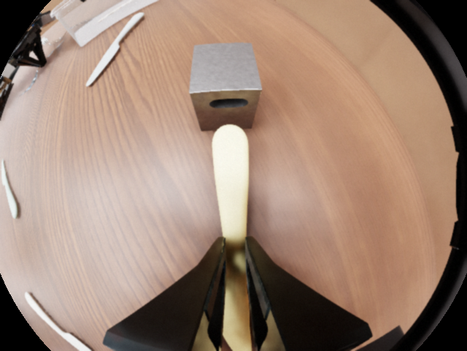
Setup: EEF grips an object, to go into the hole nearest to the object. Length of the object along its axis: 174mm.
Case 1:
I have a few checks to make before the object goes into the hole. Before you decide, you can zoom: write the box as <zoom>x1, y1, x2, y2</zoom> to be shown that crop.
<zoom>130, 50, 330, 250</zoom>
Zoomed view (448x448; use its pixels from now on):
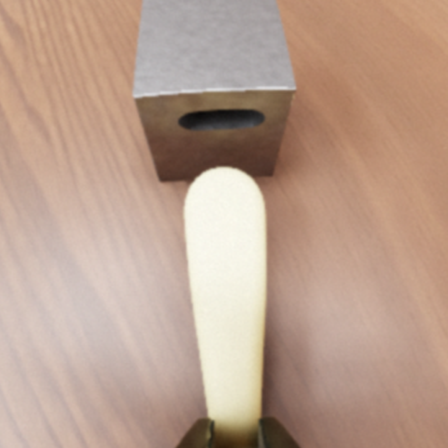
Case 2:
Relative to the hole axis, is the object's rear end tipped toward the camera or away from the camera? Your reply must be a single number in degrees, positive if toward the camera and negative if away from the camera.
-3
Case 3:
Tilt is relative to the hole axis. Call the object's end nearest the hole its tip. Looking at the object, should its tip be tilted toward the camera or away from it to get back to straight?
away
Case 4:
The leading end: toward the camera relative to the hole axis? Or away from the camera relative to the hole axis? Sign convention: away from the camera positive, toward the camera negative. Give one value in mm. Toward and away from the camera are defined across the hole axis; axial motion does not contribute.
12.9
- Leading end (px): x=222, y=168
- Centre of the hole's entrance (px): x=221, y=119
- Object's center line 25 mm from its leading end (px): x=227, y=252
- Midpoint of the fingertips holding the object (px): x=236, y=436
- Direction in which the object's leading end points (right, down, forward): [-0.06, -0.98, 0.16]
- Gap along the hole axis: 8.2 mm
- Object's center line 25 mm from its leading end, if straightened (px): x=227, y=251
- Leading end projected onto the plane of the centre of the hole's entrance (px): x=220, y=145
